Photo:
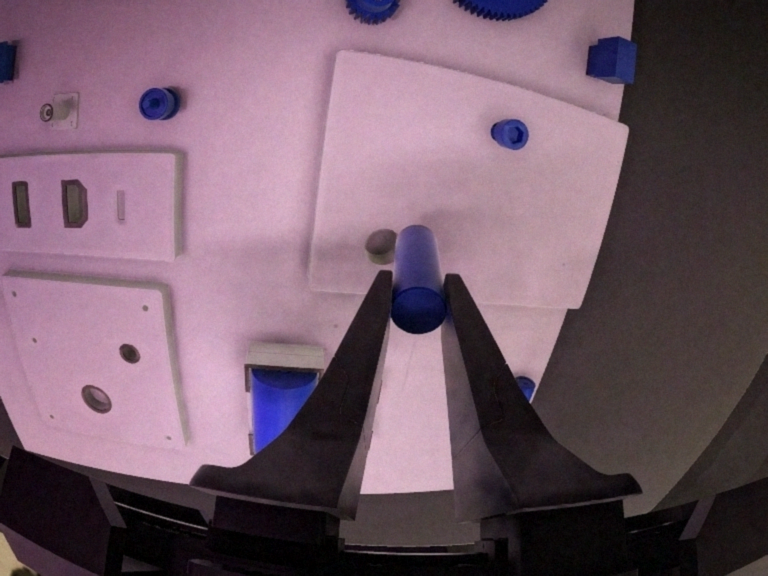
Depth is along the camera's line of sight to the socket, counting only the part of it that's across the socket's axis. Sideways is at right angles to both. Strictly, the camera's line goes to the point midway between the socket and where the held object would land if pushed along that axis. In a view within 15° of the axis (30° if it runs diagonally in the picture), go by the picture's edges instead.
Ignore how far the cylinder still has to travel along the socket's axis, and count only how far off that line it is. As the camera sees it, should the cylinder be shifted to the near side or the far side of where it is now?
the far side
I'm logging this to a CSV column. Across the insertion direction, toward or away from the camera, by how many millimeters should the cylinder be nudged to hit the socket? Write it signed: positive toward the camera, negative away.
-1.6
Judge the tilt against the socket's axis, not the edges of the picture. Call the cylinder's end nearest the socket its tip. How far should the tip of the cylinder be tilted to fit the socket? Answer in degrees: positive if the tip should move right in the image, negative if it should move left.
-13°
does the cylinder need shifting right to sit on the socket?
no
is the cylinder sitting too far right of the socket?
yes
